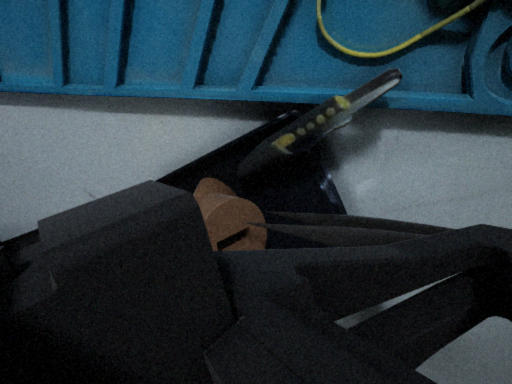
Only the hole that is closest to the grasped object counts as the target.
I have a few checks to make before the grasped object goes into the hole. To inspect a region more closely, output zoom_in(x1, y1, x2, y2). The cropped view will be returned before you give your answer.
zoom_in(180, 90, 370, 280)
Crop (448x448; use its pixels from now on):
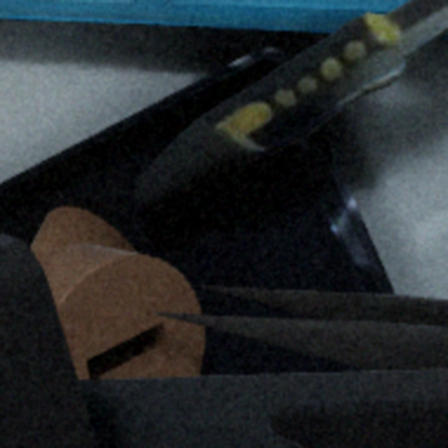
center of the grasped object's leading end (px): x=179, y=299
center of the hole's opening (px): x=129, y=357
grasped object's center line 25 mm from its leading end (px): x=288, y=316
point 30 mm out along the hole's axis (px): x=238, y=401
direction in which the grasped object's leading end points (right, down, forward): [-0.74, -0.06, 0.67]

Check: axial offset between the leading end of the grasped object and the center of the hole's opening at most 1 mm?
no
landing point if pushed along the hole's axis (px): x=160, y=293

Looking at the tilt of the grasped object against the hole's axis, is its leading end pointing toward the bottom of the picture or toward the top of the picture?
down

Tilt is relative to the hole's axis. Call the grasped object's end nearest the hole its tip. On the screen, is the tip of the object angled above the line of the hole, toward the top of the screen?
No

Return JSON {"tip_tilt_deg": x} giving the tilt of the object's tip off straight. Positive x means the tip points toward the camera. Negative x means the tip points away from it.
{"tip_tilt_deg": 6.2}

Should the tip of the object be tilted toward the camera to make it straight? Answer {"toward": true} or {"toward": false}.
{"toward": false}

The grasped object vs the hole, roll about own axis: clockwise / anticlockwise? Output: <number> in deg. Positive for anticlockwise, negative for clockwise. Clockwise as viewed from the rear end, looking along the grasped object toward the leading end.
-0.4

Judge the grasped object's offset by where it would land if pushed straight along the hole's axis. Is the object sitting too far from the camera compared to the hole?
Yes

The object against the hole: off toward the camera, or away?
away

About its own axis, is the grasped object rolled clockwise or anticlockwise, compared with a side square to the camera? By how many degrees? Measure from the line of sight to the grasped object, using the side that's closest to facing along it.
anticlockwise, 28.2 degrees
